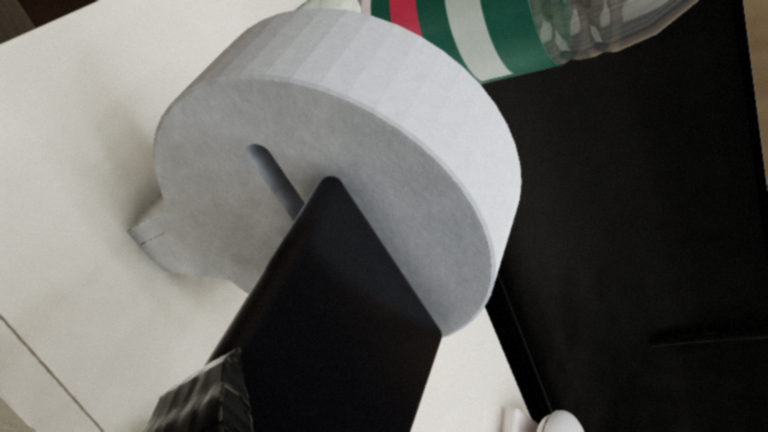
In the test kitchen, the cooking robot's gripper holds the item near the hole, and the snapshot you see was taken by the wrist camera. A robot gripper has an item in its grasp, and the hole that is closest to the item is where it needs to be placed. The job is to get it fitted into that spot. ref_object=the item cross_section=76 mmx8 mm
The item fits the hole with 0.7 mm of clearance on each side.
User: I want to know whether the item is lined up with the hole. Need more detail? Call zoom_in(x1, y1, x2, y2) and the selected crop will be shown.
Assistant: zoom_in(240, 10, 660, 430)
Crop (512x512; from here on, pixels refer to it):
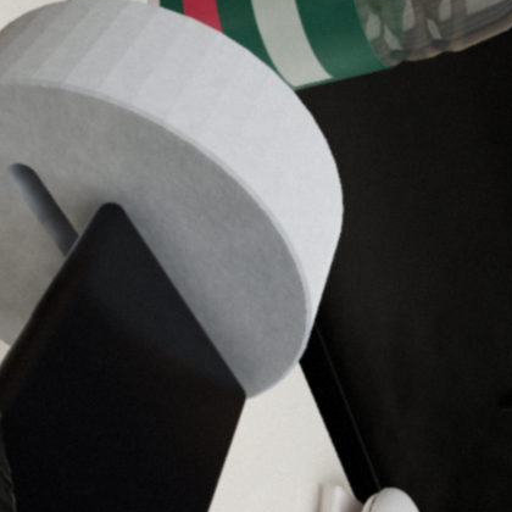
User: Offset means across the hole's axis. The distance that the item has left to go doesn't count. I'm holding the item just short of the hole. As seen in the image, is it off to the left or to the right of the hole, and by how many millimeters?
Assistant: To the right, 25.5 mm
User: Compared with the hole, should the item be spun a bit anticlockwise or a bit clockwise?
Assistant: clockwise
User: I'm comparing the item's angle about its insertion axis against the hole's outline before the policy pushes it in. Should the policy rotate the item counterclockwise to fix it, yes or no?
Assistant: No.
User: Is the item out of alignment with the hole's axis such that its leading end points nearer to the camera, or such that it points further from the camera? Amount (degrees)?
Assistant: Further, 0.5 degrees
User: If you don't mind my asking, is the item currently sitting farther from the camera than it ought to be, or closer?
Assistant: closer
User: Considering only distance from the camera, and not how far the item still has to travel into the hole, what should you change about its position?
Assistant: Move it farther from the camera
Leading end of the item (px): x=181, y=304
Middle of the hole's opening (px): x=91, y=274
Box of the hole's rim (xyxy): [0, 160, 167, 364]
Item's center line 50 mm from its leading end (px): x=107, y=469
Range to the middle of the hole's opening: 20.8 cm
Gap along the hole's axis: 2.2 mm
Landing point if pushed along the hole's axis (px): x=184, y=298
